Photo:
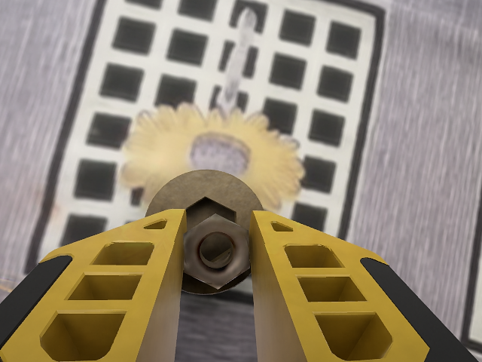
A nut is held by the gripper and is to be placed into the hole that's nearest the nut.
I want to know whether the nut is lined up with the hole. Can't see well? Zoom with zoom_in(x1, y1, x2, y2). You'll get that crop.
zoom_in(130, 150, 310, 330)
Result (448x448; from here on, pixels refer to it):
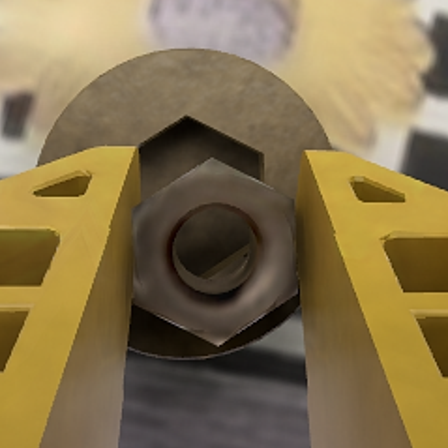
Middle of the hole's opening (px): [188, 201]
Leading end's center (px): [212, 241]
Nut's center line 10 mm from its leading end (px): [214, 249]
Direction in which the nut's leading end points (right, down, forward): [-0.10, 0.10, 0.99]

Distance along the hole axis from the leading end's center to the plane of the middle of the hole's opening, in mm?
Hard to tell when looking along the axis: roughly 0 to 3 mm. A look from the side would help.
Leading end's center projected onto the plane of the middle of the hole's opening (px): [212, 241]
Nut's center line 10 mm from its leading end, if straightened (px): [214, 249]

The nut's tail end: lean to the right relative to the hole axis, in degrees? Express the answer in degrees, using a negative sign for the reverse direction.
0

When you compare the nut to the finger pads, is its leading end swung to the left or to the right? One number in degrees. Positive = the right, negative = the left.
-1

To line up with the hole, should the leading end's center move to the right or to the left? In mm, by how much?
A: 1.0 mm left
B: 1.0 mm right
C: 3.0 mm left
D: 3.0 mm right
C

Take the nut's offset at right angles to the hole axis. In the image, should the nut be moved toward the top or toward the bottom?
Top

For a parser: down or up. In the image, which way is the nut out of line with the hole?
down
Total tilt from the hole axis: 0 degrees
